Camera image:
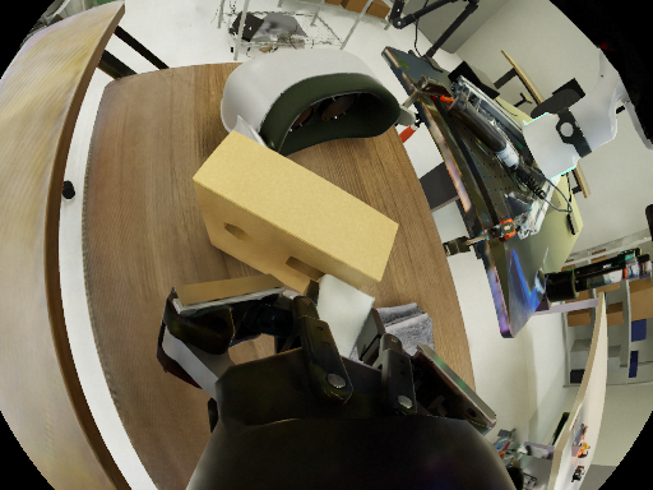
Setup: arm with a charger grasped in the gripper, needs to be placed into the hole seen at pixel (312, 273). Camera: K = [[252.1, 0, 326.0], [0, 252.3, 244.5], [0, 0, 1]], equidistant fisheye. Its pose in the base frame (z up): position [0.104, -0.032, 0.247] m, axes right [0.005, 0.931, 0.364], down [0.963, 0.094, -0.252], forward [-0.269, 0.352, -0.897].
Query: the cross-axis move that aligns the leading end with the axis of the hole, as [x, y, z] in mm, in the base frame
[-9.5, -21.2, -8.9]
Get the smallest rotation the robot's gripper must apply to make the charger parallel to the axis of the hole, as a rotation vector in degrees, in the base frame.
[-1, -1, 0]
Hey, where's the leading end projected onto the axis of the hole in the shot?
[312, 273]
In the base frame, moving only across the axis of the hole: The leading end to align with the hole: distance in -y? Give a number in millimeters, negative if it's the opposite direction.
21.2
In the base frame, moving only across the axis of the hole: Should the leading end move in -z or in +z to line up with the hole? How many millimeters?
Unclear from this view: probably between 14.0 mm -z and 3.0 mm -z. I'd look again from closer, or from another side.
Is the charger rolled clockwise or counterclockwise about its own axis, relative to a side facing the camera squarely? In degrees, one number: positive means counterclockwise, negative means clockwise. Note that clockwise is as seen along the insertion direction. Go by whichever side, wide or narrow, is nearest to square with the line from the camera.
-20.0
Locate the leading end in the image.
[346, 287]
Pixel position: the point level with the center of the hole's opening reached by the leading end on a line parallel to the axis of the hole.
[346, 286]
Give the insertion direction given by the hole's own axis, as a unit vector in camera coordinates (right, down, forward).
[0.38, -0.84, 0.39]
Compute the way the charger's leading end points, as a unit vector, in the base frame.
[-0.91, 0.42, 0.02]
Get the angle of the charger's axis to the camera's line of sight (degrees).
75.2 degrees
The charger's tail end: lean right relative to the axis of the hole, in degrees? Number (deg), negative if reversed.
-0.7
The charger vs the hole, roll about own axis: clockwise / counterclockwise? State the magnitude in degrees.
Clockwise, 0.4 degrees
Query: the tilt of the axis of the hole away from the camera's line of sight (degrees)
74.2 degrees
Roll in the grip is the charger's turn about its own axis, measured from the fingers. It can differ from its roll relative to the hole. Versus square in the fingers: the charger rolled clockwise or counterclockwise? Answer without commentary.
Clockwise
